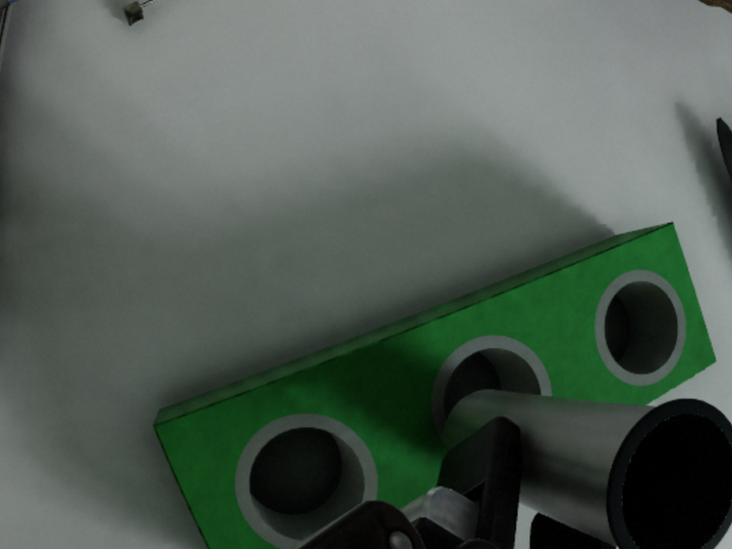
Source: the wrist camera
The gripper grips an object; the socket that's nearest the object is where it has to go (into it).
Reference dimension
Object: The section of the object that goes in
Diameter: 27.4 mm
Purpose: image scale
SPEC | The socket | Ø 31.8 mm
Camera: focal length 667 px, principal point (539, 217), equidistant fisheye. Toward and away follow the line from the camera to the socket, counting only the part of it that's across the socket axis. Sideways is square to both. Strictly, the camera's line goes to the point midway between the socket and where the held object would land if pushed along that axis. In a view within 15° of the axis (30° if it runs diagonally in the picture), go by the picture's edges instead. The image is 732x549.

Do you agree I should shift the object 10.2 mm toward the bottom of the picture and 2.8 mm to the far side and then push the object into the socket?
Not yet. That move goes the wrong way. Move the object 10.2 mm toward the top of the picture and 2.8 mm to the far side. Then push it straight in.

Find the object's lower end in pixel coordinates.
(486, 435)

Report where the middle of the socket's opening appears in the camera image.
(494, 401)

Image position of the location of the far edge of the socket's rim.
(539, 413)

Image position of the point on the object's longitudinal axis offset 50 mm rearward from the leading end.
(584, 463)

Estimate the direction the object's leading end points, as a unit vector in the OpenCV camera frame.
[-0.50, 0.16, 0.85]

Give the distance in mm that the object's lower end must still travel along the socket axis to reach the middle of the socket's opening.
6.1 mm

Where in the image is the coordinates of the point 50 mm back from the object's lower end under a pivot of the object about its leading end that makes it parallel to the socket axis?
(583, 464)

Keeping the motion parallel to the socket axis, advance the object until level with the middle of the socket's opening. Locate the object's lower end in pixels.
(477, 432)

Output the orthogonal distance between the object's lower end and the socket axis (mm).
10.6 mm
